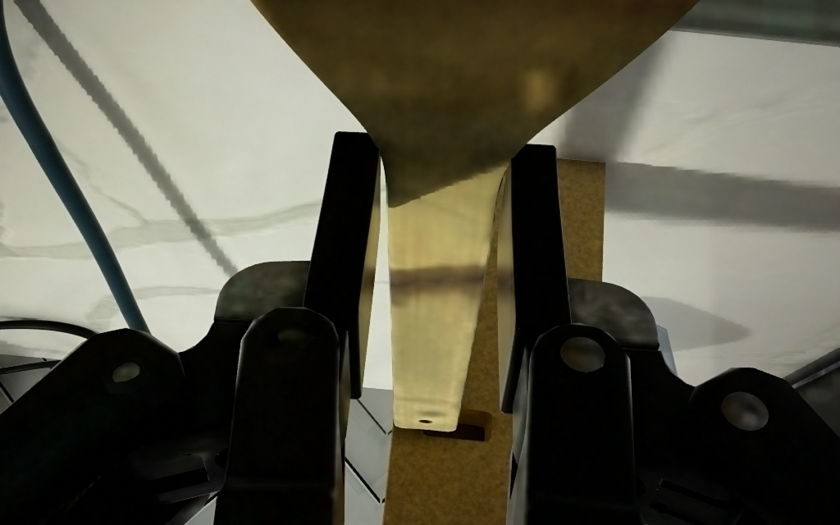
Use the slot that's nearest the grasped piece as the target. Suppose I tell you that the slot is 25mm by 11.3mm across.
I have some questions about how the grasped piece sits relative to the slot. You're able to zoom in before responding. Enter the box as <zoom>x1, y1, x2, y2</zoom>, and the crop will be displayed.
<zoom>300, 300, 510, 510</zoom>
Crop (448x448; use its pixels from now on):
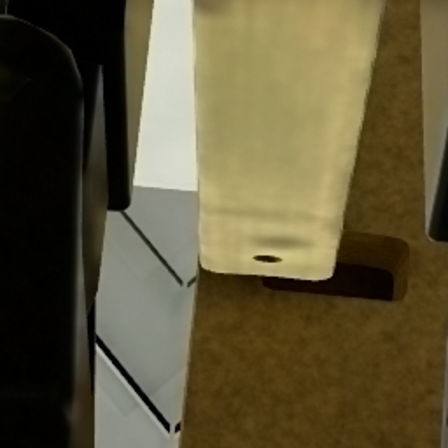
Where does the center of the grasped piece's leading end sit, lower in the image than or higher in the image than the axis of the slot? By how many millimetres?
Higher, 0.9 mm
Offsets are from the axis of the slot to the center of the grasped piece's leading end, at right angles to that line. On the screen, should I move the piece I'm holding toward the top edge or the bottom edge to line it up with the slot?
bottom
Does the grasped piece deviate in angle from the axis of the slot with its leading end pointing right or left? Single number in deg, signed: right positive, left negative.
0
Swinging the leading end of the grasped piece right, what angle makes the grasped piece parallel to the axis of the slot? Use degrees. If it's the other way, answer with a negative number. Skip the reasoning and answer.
0
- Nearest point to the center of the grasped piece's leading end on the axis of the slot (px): (336, 260)
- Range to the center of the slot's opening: 32.7 cm
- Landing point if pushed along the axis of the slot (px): (267, 256)
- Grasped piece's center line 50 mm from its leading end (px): (274, 174)
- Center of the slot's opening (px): (335, 262)
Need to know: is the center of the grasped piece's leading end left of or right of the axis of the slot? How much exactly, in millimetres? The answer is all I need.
Left, 11.7 mm
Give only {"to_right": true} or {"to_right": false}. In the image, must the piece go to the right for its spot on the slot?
{"to_right": true}
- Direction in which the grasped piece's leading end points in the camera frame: [-0.01, 0.40, 0.92]
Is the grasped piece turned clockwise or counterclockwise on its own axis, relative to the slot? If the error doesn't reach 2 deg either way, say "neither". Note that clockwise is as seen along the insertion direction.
neither
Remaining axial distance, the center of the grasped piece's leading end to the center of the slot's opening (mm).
Hard to tell from nearly end-on: probably 0 to 30 mm. A side view would help.
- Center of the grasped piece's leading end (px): (267, 254)
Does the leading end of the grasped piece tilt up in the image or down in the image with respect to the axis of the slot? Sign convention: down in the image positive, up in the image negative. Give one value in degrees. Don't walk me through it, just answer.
4
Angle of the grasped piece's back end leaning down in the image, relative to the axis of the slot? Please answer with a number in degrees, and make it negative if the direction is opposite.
-4
